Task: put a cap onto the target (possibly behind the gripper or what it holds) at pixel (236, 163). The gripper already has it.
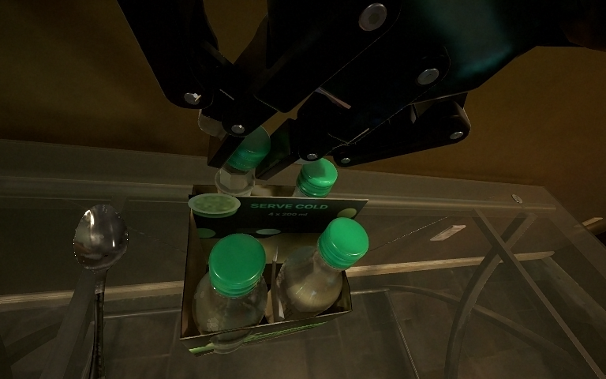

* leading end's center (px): (240, 152)
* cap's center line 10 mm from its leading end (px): (247, 143)
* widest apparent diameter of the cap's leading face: 44 px
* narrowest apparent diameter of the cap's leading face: 31 px
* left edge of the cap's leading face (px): (219, 145)
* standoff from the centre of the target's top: 6.9 mm
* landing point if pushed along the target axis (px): (239, 161)
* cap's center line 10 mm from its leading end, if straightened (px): (241, 139)
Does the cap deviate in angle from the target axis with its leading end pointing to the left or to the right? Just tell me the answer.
left
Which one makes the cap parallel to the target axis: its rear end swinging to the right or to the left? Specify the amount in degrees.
20° left
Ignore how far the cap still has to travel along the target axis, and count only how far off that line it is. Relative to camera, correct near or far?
Near
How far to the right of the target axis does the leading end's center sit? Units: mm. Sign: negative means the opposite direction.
1.3
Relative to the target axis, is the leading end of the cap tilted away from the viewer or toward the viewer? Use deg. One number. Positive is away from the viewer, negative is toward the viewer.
8
